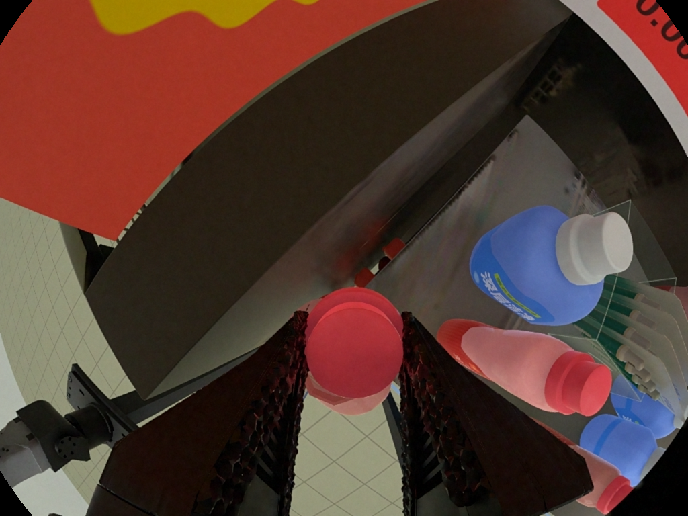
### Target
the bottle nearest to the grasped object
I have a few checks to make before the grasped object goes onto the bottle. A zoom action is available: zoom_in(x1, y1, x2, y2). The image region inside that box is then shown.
zoom_in(240, 170, 530, 460)
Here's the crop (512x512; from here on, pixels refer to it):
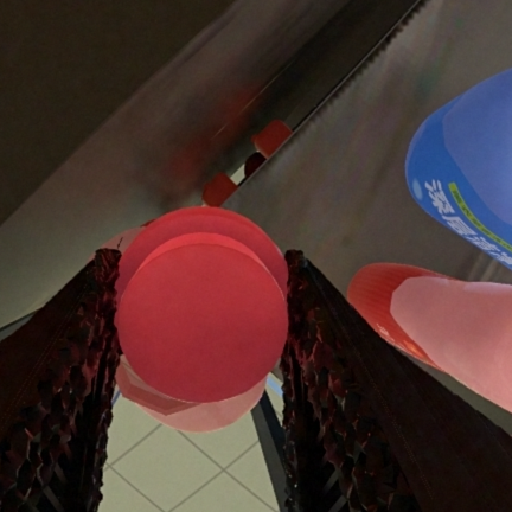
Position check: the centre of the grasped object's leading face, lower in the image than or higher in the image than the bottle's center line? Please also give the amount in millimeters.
Higher, 18.8 mm
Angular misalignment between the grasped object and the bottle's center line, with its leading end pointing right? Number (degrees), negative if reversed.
0
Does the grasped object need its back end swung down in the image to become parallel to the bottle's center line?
No
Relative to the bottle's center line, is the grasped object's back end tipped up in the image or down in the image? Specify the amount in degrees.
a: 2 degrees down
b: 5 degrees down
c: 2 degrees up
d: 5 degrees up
b
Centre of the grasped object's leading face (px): (202, 291)
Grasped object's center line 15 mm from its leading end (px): (202, 309)
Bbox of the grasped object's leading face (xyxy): [117, 206, 286, 369]
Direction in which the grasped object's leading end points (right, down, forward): [0.03, 0.05, 1.00]
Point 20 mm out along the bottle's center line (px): (161, 384)
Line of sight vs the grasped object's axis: 13 degrees
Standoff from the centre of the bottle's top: 13.2 mm
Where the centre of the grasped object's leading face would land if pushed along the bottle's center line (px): (201, 283)
